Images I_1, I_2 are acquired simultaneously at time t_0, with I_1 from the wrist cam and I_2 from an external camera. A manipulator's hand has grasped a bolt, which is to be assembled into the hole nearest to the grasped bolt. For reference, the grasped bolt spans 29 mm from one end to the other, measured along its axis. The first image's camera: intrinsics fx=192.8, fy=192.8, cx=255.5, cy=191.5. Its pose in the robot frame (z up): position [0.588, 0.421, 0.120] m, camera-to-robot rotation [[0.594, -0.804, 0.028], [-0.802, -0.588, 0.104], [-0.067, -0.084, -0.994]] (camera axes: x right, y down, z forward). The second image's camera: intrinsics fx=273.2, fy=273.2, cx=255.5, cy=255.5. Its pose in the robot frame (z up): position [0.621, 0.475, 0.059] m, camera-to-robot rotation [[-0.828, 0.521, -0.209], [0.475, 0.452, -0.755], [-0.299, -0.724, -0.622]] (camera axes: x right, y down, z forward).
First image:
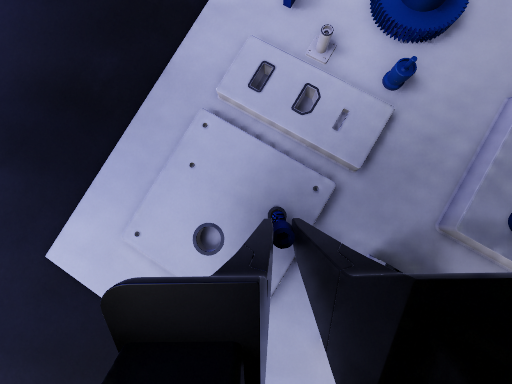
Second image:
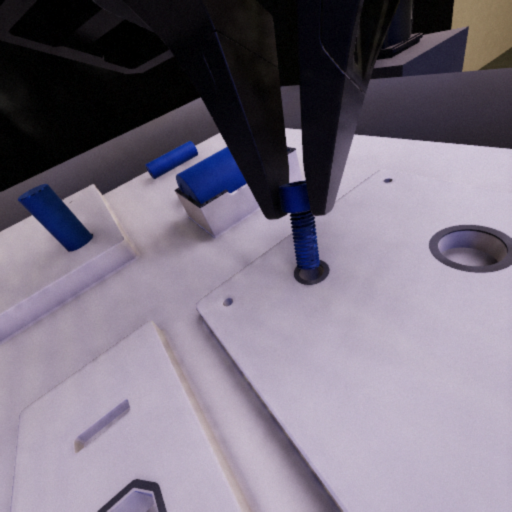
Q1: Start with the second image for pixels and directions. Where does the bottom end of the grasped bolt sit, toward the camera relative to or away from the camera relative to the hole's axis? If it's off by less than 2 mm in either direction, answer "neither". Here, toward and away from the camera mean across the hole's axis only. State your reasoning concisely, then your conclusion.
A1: Leading end at (308, 265), hole at (311, 271)
Gap along the axis ≈ 2.9 mm
Pushed straight in, it lands at (309, 271)
Its miss has a component of 0.4 px away from the camera
Scale that way ≈ 1.99 px/mm
Offset = 0.4 / 1.99 = 0.2 mm
=> neither
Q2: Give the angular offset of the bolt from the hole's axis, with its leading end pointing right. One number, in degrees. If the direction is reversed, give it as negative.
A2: -6
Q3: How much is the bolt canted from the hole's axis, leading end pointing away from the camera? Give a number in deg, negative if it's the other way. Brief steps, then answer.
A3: If it were straight, the bolt would be seen about 46° from end-on
It's seen about 67° from end-on
Its tail end leans 67 - 46 = 21° away from the camera, so its leading end points toward the camera
=> -21
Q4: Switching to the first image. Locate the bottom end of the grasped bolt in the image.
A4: (278, 215)
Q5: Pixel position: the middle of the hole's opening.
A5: (277, 215)
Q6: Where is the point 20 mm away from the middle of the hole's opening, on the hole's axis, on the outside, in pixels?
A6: (278, 217)
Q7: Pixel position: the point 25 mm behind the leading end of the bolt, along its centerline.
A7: (282, 235)
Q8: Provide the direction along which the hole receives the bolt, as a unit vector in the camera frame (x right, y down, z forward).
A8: [0.07, 0.08, 0.99]
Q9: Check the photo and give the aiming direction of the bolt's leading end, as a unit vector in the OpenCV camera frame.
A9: [0.01, -0.29, 0.96]
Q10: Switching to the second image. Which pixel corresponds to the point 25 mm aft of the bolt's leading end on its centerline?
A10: (299, 194)
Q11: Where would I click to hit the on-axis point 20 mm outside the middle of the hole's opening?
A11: (300, 227)
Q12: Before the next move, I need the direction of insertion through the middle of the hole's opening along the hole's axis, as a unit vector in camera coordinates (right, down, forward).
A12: [0.30, 0.72, 0.62]
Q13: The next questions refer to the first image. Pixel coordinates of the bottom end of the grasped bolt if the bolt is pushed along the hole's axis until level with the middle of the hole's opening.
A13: (277, 215)
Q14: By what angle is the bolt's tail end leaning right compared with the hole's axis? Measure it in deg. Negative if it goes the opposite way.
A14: 3
